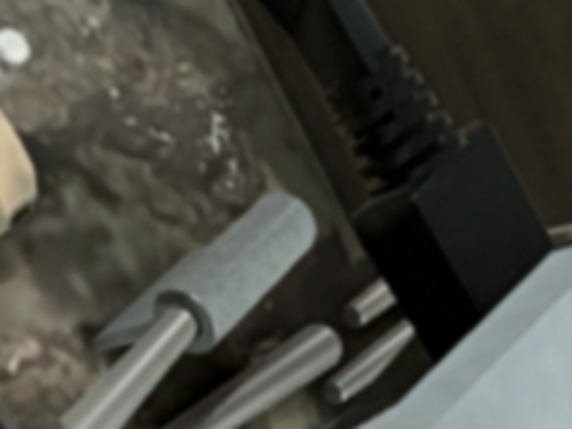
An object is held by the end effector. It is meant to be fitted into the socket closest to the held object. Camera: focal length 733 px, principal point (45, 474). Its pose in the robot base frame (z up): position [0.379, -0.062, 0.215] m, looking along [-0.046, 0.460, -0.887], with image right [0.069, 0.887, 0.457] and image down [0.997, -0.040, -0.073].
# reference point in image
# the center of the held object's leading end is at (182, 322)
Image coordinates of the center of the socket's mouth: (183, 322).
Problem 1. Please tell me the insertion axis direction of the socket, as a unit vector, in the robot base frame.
[-0.62, 0.79, 0.00]
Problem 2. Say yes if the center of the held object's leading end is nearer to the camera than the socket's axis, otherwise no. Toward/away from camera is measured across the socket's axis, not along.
yes
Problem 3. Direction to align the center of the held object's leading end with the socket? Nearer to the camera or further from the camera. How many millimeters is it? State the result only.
5.6 mm further
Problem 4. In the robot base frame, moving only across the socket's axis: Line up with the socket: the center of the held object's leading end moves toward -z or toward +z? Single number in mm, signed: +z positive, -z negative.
-5.4
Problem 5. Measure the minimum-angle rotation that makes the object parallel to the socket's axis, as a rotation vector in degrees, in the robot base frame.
[6, 4, -1]
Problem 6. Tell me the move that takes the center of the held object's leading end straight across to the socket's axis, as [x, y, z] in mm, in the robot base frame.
[1.3, 1.0, -5.4]
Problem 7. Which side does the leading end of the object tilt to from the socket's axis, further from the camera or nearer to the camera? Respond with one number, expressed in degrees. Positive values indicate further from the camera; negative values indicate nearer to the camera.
6.7
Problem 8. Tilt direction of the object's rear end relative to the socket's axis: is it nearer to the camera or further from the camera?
nearer
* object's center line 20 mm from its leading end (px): (146, 362)
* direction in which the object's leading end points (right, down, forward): [0.58, -0.65, 0.49]
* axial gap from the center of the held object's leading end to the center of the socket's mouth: 4.7 mm
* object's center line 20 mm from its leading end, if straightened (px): (140, 363)
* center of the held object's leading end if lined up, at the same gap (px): (174, 331)
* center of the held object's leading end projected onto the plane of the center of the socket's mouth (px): (191, 313)
